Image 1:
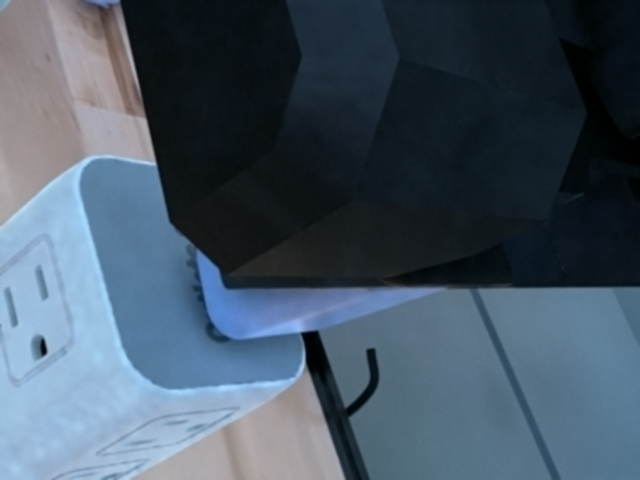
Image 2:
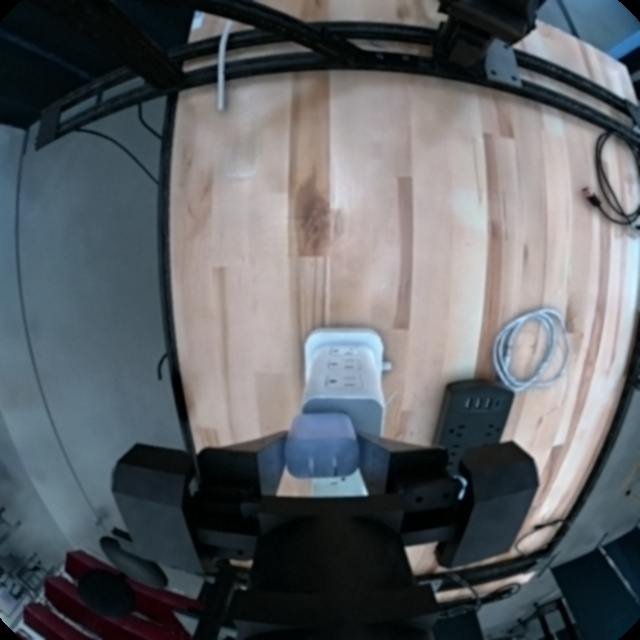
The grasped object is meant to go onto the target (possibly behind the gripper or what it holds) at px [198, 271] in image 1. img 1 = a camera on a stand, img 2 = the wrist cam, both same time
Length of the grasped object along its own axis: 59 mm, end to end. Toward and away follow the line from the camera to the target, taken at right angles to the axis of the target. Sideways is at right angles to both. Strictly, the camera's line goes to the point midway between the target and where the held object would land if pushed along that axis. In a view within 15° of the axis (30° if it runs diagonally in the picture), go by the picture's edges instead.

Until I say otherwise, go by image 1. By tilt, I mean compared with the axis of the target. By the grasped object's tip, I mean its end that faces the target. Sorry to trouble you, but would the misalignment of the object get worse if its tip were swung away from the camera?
Yes
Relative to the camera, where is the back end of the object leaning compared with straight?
Toward the camera
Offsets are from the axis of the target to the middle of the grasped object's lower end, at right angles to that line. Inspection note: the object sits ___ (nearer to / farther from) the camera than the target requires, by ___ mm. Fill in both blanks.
Farther from, 11 mm
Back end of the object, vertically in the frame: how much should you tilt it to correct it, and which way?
8°, up
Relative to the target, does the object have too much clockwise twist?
No.
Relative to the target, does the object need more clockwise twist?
Yes.
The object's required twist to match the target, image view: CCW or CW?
CW
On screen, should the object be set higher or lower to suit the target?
higher
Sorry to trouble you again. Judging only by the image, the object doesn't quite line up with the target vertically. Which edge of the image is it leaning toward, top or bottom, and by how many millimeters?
Bottom, 11 mm
